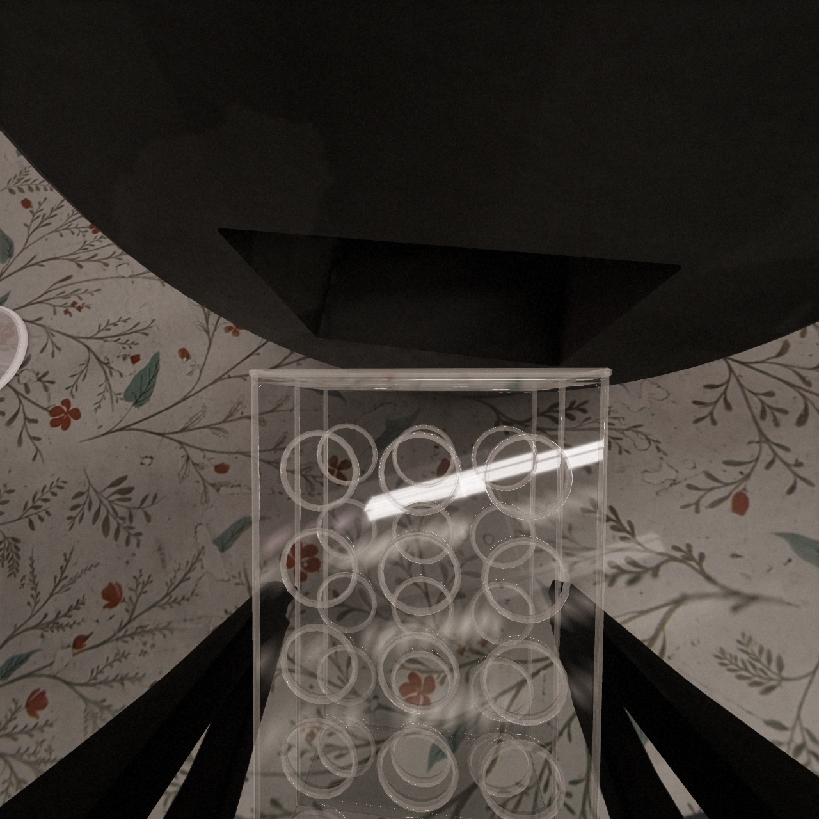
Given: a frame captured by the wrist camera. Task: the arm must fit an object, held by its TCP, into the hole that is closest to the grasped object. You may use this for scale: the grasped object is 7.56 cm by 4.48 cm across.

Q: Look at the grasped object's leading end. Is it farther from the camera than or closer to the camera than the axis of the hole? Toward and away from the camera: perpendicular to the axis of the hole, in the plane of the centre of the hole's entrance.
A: farther
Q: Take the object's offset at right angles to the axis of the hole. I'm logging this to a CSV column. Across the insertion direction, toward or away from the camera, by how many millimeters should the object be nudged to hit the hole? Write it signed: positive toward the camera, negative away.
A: 13.8
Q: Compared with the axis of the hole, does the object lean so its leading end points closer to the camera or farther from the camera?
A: closer
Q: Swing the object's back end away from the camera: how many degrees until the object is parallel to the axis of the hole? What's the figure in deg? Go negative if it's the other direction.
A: -11.2
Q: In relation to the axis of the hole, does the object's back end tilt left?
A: no
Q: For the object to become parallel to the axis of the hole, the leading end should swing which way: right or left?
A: right
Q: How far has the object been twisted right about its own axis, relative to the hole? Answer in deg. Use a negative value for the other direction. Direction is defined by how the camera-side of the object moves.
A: 0.5
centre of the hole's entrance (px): (430, 315)
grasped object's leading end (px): (424, 377)
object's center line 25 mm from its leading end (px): (423, 465)
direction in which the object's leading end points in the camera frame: [0.01, -1.00, -0.02]
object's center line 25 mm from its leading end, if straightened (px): (410, 466)
